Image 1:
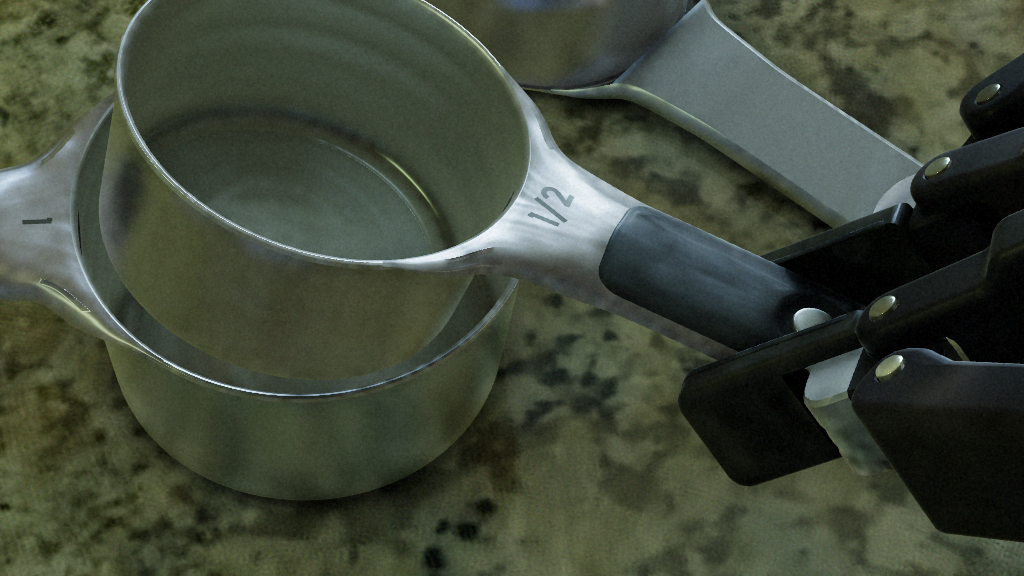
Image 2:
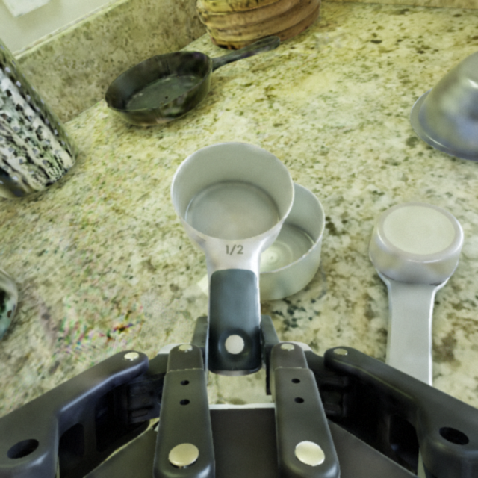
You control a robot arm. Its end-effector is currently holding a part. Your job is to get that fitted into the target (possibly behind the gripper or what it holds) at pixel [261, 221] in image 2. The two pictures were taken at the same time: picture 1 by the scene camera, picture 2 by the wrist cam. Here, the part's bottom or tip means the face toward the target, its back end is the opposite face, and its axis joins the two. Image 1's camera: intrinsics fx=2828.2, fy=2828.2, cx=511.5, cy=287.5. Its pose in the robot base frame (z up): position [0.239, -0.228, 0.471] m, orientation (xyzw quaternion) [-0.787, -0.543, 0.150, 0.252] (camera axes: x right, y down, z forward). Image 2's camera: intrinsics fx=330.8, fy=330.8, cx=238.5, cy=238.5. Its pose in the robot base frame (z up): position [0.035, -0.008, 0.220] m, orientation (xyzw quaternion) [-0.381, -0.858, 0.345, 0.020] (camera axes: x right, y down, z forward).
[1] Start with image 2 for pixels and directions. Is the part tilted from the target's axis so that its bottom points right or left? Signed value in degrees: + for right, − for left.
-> -12
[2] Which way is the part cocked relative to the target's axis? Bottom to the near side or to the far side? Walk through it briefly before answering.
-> Bottom at [232, 218]
30 mm back along its center line: [232, 192]
If it were straight, that would be at [220, 186]
The difference has a component of 7.4 px to the near side
At about 1.09 px/mm, that's 7.4 / 1.09 = 6.8 mm
Its back end leans asin(6.8 / 30) = 13° that way, so its bottom points to the far side
Answer: far side
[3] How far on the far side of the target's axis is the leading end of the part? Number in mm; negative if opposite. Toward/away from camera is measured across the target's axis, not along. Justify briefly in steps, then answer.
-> Image 2: bottom at [232, 218], target at [261, 221]
Image 1: bottom at [280, 243], target at [303, 199]
Let g be the gap along the axis, d the offset away from image 2's camera, and s the offset to the right in image 2
s ≈ -18.4 mm
In image 2 it looks 7.1 mm out along the axis: 0.67 g + 0.74 d + 0.04 s = 7.1
In image 1 it looks -4.2 mm across the axis (right is positive): -0.97 d + 0.23 s = -4.2
Solving: g = 11.7 mm, d = 0.0 mm
Answer: 0.0
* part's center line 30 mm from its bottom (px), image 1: [322, 124]
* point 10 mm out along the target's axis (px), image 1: [301, 167]
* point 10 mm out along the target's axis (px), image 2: [258, 211]
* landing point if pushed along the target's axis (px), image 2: [236, 229]
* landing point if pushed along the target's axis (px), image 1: [282, 280]
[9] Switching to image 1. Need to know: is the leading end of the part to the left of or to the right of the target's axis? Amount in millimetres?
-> left, 4.3 mm
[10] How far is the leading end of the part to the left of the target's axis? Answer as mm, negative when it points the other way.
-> 4.3
